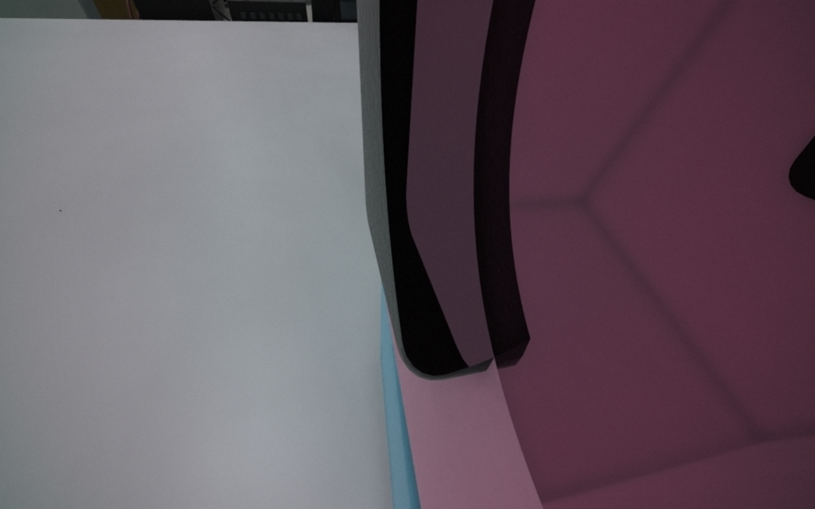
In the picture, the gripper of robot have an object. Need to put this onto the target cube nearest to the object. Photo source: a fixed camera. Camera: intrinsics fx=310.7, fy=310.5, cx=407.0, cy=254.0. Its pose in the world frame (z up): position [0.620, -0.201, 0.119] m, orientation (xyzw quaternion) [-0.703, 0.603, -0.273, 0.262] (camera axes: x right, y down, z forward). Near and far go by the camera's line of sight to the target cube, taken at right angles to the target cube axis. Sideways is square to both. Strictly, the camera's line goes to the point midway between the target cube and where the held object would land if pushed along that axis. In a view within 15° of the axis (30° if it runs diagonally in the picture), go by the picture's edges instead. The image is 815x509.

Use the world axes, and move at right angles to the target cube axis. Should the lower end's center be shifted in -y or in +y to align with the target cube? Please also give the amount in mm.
1.8 mm -y
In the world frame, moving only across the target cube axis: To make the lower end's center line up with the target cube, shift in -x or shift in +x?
-x
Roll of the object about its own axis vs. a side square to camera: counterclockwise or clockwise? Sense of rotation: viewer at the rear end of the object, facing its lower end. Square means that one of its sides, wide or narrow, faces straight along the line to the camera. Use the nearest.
Clockwise
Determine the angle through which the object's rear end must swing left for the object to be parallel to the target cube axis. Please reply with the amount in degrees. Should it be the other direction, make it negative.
6
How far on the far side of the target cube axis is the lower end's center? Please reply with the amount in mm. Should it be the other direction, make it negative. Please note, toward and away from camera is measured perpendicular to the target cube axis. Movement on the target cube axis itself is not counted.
2.9
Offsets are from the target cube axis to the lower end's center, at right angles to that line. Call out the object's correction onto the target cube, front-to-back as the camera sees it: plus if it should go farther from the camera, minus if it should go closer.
-2.9 mm
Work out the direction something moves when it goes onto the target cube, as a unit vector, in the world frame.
[0.00, 0.00, -1.00]
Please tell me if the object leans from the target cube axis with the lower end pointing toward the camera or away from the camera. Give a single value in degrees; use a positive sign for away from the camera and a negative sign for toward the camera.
3
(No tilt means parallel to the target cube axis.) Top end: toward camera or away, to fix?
away
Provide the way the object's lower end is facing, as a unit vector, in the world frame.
[0.11, 0.06, -0.99]
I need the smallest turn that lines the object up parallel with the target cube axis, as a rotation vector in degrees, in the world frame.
[-3, 6, 0]
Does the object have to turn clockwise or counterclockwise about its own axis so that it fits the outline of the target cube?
Clockwise
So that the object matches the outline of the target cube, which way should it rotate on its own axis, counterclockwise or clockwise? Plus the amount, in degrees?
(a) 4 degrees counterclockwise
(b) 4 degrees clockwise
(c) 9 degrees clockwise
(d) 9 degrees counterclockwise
b
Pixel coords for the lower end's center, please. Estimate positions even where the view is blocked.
[531, 306]
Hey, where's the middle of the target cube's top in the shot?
[533, 341]
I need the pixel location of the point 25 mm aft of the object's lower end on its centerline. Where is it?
[603, 226]
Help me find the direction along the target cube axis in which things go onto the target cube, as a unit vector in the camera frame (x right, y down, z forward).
[-0.07, 0.70, 0.71]
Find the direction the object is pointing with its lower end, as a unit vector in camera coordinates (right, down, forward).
[-0.11, 0.61, 0.78]
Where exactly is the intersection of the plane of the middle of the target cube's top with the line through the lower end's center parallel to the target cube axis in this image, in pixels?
[522, 321]
